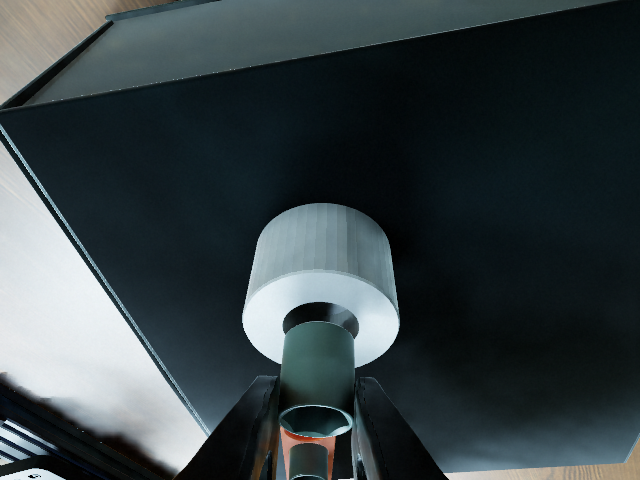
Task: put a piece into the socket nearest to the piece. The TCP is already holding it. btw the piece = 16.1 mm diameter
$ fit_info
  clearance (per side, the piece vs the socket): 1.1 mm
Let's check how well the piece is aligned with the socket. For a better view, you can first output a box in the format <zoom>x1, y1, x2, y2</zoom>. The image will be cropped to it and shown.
<zoom>190, 250, 390, 450</zoom>
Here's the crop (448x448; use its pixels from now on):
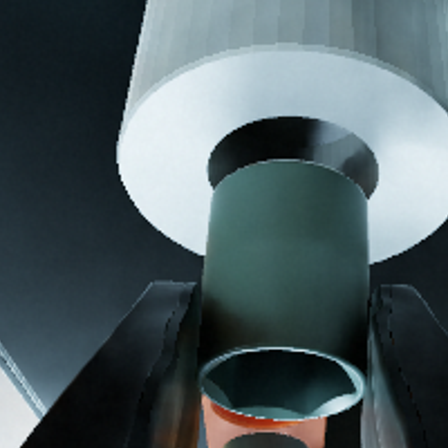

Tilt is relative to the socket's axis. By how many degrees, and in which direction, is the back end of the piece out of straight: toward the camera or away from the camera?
5°, away from the camera

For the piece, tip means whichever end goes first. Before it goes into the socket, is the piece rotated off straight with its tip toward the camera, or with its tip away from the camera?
It's rotated with its tip toward the camera.
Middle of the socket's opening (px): [292, 174]
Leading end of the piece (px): [289, 202]
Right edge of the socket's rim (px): [379, 177]
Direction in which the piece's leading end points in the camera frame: [0.04, -0.71, 0.71]
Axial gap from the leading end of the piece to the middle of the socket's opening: 4 mm
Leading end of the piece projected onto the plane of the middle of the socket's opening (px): [290, 169]
